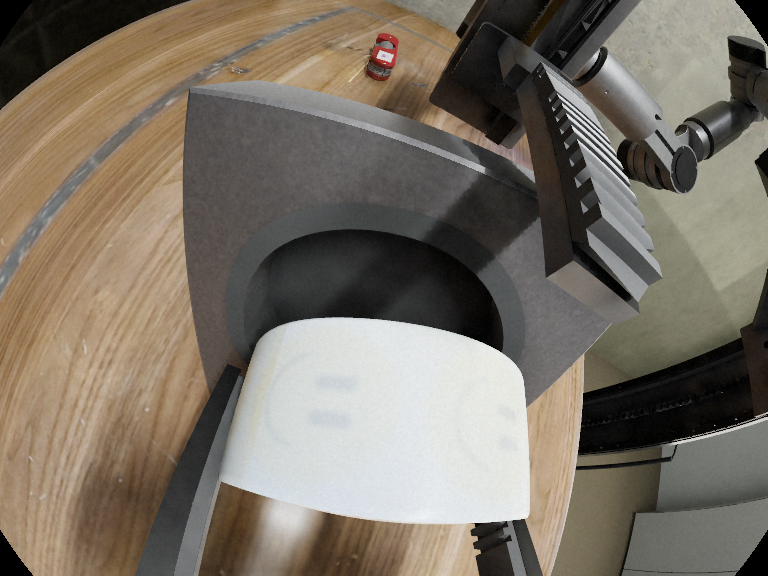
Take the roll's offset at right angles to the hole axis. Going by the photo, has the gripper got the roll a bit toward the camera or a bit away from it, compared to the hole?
A bit away from the camera, 5 mm.
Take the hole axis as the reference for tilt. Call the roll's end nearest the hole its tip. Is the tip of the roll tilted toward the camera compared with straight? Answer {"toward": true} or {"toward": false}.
{"toward": true}
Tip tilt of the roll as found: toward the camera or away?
As found, the tip is tilted 14.5° toward the camera.
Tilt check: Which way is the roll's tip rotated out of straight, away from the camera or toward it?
The tip is rotated 14.5° toward the camera.
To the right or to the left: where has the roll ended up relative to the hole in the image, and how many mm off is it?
To the right, 6 mm
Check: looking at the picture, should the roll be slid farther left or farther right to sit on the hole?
Farther left
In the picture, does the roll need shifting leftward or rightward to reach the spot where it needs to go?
It needs shifting leftward.
